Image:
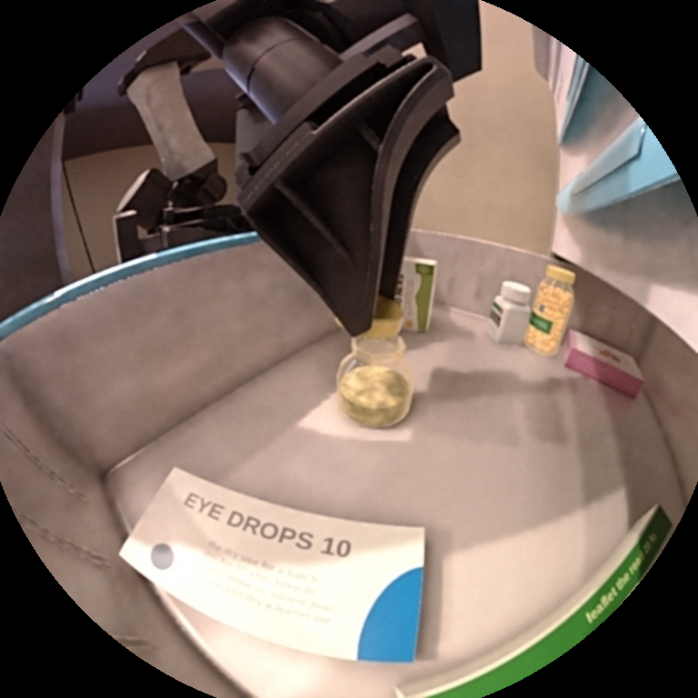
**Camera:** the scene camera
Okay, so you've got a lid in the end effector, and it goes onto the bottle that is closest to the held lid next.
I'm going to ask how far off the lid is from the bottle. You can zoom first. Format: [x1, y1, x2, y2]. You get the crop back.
[310, 270, 430, 390]
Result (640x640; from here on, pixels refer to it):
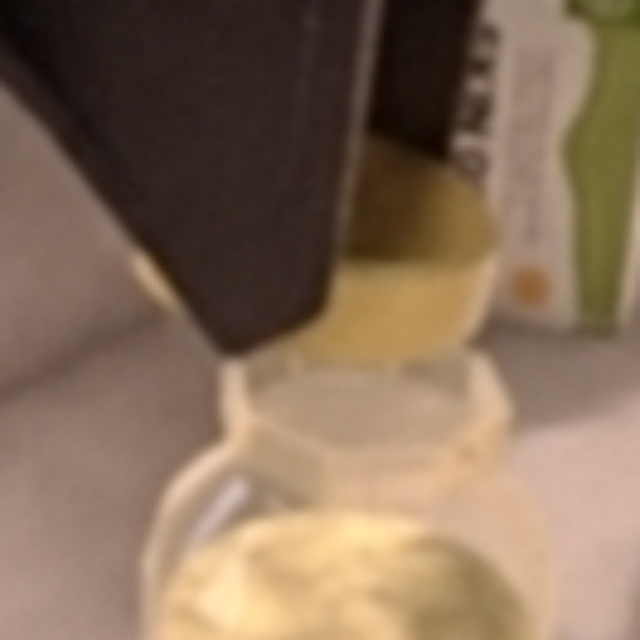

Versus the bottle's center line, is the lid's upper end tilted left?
no

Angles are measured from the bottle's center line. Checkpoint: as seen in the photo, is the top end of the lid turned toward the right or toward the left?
right

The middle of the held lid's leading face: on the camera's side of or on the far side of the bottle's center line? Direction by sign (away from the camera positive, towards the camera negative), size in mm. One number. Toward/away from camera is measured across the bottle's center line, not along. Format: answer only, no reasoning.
3

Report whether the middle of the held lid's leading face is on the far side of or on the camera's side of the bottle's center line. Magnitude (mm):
far side, 3 mm

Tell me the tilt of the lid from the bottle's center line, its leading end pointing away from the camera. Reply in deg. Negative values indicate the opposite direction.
2

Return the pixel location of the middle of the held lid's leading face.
(310, 271)

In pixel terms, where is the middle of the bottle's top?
(366, 384)

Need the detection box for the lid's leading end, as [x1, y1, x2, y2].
[134, 196, 481, 363]

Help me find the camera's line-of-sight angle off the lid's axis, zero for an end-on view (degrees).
64 degrees

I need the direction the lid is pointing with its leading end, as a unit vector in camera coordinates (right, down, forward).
[-0.14, 0.83, 0.54]

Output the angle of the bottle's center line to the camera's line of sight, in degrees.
62 degrees

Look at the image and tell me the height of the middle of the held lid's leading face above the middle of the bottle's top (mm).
11 mm

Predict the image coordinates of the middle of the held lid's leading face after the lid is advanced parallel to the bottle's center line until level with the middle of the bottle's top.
(305, 366)

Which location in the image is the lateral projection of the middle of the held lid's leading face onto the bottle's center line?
(373, 288)
